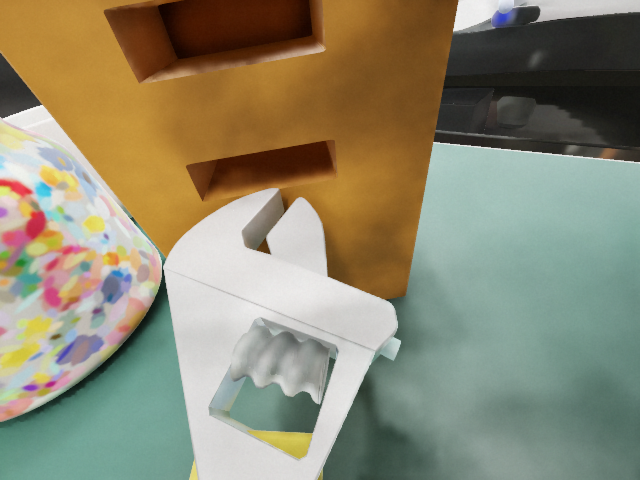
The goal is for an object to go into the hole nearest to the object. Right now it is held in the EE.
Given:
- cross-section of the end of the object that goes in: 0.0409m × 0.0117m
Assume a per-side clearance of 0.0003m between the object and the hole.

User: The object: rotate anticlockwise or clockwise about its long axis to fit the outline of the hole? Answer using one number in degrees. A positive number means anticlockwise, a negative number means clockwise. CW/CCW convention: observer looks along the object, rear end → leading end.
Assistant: 4
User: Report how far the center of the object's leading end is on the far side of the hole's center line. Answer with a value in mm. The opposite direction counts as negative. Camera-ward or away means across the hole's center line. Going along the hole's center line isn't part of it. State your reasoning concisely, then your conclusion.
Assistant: Leading end at [272, 199], hole at [265, 172]
Gap along the axis ≈ 2.3 mm
Pushed straight in, it lands at [272, 195]
Its miss has a component of 22.1 px further from the camera
Scale that way ≈ 2.95 px/mm
Offset = 22.1 / 2.95 = 7.5 mm
Answer: 7.5
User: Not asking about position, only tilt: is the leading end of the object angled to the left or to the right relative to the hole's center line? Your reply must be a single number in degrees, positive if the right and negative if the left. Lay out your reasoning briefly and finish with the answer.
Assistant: Leading end at [272, 199]
50 mm back along its center line: [234, 390]
If it were straight, that would be at [268, 375]
The difference has a component of 34.3 px to the left
At about 5.95 px/mm, that's 34.3 / 5.95 = 5.8 mm
Its rear end leans asin(5.8 / 50) = 7° that way, so its leading end points to the right
Answer: 7
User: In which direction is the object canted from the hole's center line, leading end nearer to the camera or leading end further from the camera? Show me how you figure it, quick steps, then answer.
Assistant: If it were straight, the object would be seen about 34° from end-on
It's seen about 46° from end-on
Its rear end leans 46 - 34 = 12° further from the camera, so its leading end points nearer to the camera
Answer: Nearer
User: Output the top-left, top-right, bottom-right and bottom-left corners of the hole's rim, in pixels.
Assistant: [183, 165], [334, 138], [338, 178], [203, 202]
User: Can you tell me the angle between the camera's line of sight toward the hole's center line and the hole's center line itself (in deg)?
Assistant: 29
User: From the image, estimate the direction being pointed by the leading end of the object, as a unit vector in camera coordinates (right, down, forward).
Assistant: [0.03, -0.80, 0.60]
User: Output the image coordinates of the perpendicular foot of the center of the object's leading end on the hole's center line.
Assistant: [264, 176]
